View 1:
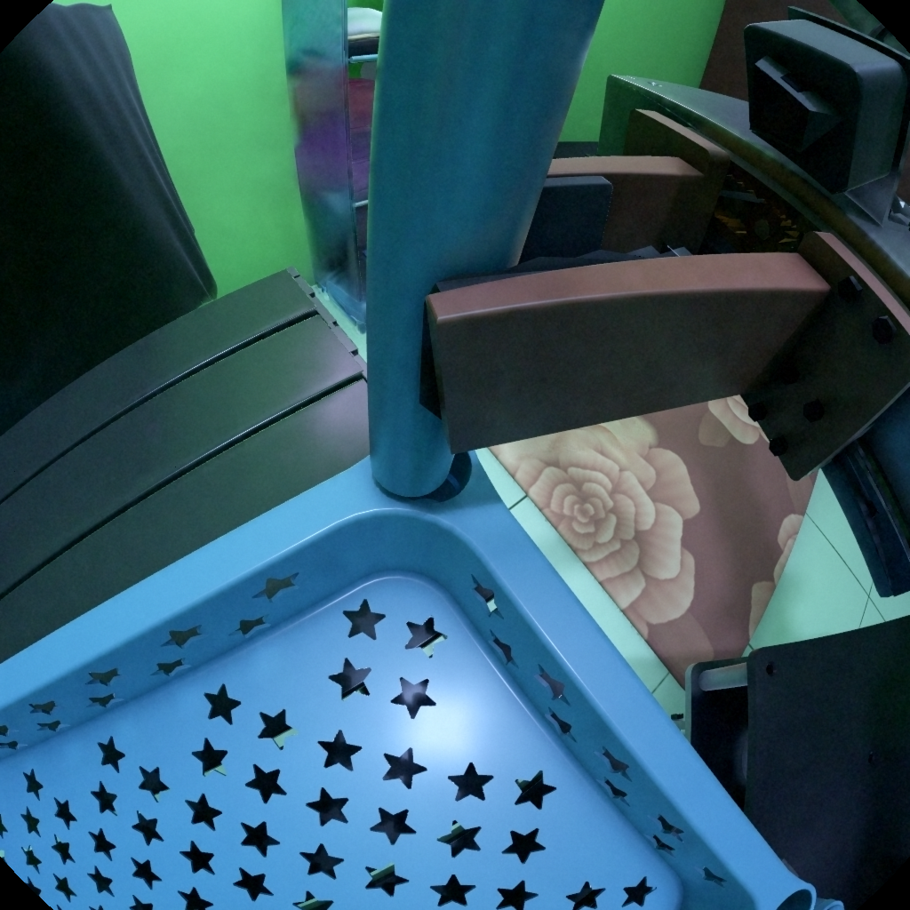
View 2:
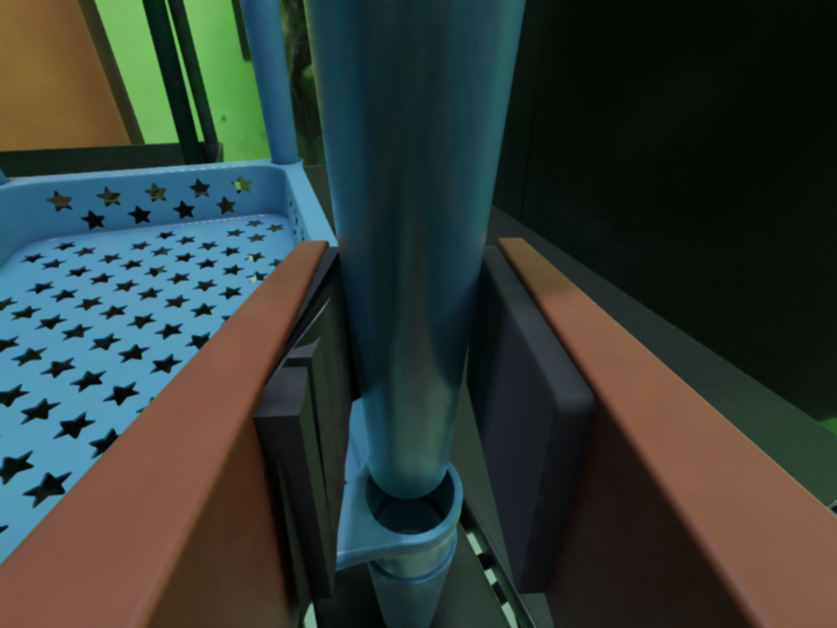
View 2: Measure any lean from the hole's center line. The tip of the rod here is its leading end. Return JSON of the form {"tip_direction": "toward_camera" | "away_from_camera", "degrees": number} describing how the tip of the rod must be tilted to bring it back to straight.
{"tip_direction": "toward_camera", "degrees": 4}
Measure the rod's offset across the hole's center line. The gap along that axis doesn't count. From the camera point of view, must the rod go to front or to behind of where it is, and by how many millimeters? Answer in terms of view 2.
To front, 4.7 mm
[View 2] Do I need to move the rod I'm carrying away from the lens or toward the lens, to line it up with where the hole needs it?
I need to move it toward the lens.
